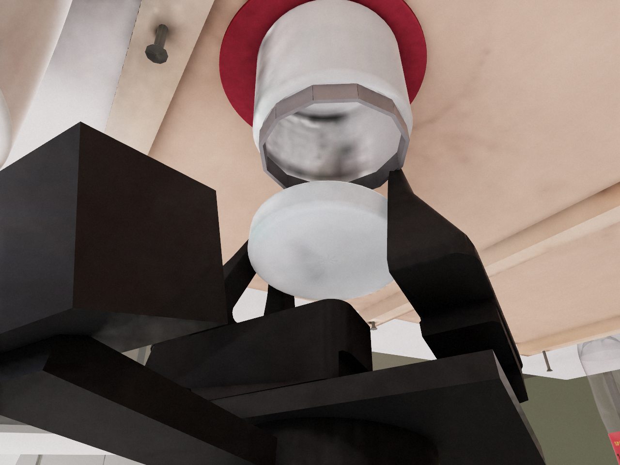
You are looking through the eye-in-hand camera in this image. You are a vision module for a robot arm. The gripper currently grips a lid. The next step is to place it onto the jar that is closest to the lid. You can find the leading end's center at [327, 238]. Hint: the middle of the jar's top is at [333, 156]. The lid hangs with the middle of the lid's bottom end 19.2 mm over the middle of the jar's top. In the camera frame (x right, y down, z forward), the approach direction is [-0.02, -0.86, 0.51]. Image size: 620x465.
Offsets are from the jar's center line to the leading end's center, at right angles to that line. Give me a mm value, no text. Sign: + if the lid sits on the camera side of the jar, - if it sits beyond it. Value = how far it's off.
-26.0
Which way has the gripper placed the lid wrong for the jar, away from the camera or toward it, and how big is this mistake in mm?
Away from the camera, 26.0 mm.
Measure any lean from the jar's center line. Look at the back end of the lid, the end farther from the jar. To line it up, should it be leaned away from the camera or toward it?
Away
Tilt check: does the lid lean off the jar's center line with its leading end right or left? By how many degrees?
right, 2°
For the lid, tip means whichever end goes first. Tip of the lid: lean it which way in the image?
Left
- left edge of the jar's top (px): [259, 160]
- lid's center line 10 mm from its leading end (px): [327, 258]
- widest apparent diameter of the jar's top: 150 px
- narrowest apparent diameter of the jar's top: 100 px
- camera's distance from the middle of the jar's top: 15.4 cm
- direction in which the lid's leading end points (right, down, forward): [0.03, -0.76, 0.65]
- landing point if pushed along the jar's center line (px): [325, 198]
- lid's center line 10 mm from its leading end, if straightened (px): [328, 260]
